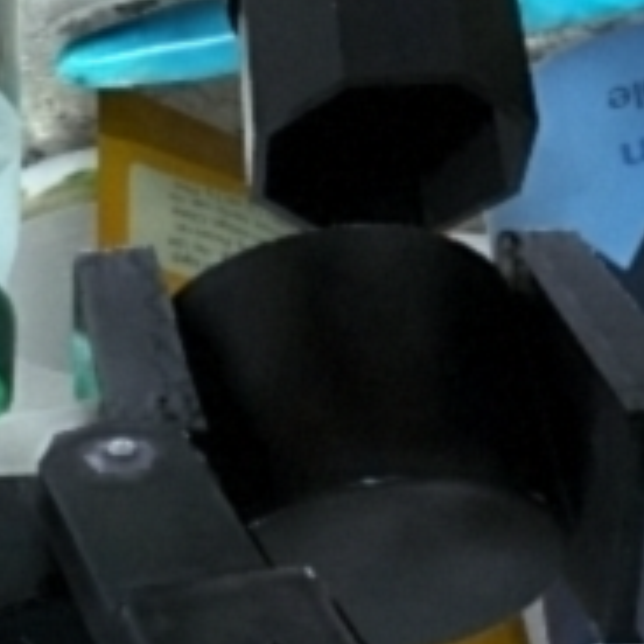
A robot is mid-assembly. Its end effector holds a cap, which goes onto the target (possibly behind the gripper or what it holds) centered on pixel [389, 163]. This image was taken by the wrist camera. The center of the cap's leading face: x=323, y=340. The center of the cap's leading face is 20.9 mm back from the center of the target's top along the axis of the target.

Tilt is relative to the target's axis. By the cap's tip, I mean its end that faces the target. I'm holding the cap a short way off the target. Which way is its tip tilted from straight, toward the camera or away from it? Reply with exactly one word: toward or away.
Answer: away
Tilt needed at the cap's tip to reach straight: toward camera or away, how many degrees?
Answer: Toward, 4°
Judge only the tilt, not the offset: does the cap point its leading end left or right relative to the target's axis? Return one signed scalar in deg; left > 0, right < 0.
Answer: +5
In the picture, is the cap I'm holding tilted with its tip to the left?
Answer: Yes
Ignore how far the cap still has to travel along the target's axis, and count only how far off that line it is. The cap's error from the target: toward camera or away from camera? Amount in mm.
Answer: Toward camera, 2 mm.
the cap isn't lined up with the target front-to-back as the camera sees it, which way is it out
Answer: forward, toward the camera
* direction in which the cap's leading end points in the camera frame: [-0.04, -0.79, 0.61]
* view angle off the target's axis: 54 degrees
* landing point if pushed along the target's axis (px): x=307, y=160
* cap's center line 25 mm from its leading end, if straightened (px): x=345, y=590
